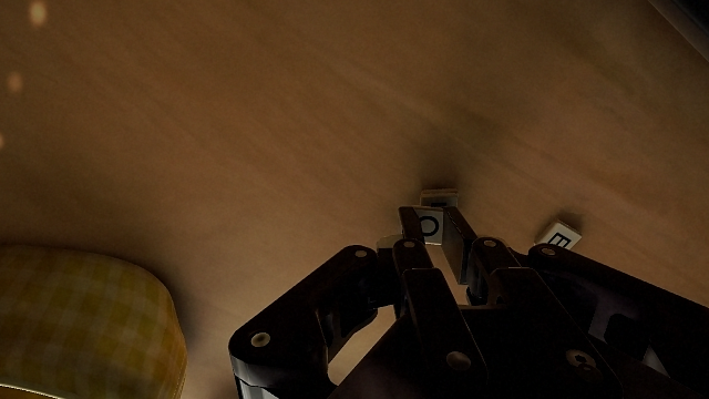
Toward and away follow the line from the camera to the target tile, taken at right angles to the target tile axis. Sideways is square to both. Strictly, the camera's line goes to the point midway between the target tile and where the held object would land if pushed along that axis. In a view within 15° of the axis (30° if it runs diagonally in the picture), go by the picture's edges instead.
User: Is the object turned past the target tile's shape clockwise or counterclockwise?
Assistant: clockwise

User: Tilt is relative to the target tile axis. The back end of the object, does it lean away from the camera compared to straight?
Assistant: No

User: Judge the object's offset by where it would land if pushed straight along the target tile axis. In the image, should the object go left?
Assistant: No
